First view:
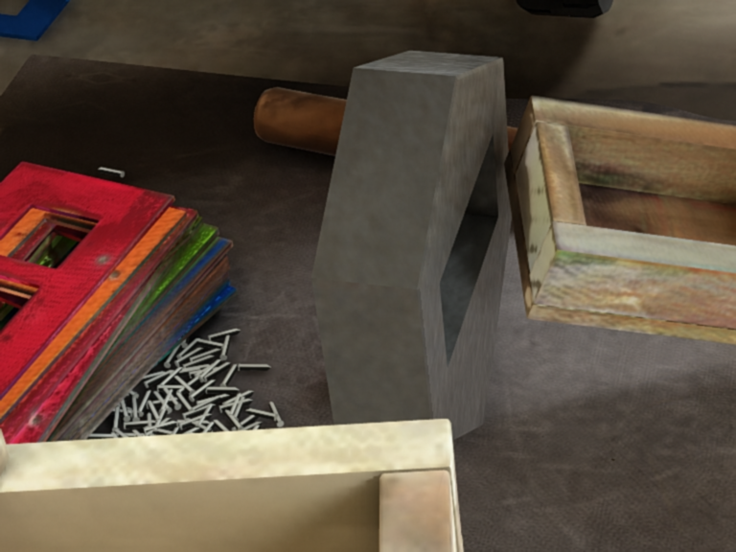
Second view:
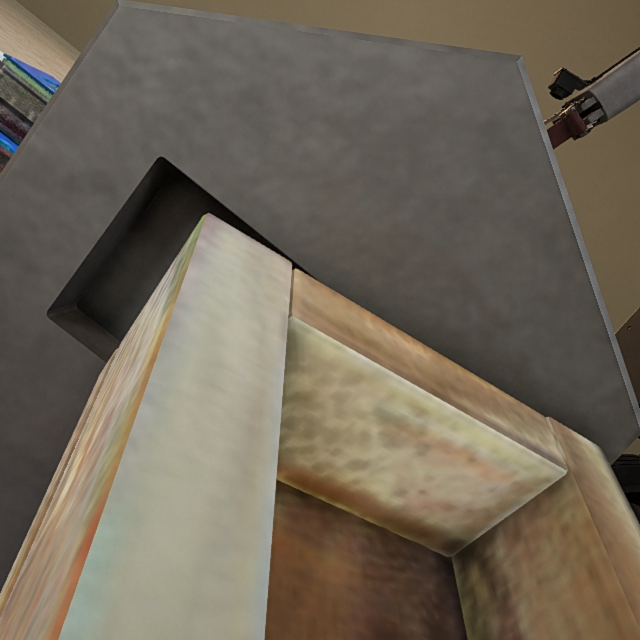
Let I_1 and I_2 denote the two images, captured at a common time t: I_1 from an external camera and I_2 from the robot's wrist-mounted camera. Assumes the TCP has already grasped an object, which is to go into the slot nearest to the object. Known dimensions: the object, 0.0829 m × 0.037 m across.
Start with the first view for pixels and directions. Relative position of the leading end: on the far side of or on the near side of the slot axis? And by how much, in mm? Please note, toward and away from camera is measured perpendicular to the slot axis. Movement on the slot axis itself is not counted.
Far side, 6.5 mm
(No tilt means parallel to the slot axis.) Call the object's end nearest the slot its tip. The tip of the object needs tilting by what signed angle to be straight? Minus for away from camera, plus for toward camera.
-26.4°
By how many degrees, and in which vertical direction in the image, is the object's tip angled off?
1.8° up
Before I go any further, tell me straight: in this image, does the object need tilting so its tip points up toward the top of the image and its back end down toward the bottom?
No
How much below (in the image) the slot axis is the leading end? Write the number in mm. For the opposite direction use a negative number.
-18.2
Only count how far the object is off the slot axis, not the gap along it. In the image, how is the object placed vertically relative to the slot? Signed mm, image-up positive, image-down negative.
+18.2 mm
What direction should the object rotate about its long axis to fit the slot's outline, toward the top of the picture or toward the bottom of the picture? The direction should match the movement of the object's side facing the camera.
Up
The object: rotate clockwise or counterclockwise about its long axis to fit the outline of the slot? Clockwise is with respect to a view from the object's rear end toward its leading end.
Clockwise
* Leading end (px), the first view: [528, 204]
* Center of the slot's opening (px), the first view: [470, 247]
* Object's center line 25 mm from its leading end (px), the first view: [591, 212]
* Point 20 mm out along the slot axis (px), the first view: [523, 253]
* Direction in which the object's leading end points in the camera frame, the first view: [-0.97, -0.12, -0.20]
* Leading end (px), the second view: [362, 412]
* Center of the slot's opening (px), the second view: [269, 369]
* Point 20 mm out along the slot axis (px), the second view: [253, 396]
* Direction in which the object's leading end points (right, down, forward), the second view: [0.00, -0.58, 0.82]
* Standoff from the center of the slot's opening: 18.6 mm
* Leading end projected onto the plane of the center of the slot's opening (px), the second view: [361, 384]
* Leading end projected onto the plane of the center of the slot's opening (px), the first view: [479, 199]
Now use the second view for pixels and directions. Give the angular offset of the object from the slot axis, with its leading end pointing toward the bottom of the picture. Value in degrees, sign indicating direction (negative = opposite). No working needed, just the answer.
-26.3
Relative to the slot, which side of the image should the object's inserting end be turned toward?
Right
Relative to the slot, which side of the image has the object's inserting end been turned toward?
Left
